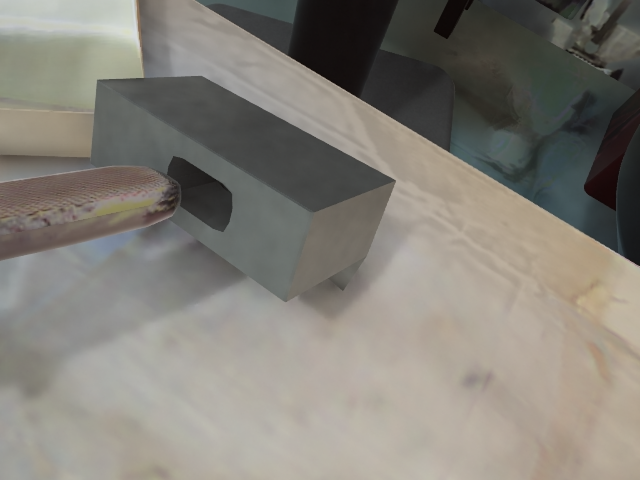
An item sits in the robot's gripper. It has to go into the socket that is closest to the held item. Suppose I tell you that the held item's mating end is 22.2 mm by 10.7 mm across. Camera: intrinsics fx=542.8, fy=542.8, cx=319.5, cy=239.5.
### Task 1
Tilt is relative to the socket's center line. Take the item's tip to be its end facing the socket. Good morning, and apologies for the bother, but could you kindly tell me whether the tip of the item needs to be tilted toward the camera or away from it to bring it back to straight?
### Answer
Away

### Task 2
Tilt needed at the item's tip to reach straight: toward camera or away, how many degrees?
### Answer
Away, 12°

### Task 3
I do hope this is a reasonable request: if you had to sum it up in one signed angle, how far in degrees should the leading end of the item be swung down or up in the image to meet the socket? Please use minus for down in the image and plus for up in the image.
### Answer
+4°

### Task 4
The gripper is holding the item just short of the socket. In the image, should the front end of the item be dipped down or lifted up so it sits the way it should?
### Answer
up

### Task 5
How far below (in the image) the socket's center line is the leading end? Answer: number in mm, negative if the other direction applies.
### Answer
-3.1

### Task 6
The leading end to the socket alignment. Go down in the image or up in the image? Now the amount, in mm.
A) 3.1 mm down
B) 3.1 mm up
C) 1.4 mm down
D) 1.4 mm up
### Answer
A

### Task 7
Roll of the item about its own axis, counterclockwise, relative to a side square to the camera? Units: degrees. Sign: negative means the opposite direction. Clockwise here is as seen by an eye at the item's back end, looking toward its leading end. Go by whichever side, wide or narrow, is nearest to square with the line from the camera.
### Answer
-25

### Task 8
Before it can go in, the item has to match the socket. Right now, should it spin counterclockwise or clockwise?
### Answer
clockwise

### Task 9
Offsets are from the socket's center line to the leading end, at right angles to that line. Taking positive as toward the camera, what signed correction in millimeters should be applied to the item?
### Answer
-0.7 mm

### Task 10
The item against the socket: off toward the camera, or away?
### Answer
toward the camera
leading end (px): (170, 188)
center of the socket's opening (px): (198, 193)
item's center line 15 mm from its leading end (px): (115, 197)
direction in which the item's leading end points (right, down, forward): [0.73, -0.22, 0.64]

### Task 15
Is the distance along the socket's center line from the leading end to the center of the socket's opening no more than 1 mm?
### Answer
no
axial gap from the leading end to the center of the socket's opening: 9.1 mm
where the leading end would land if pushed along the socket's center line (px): (196, 182)
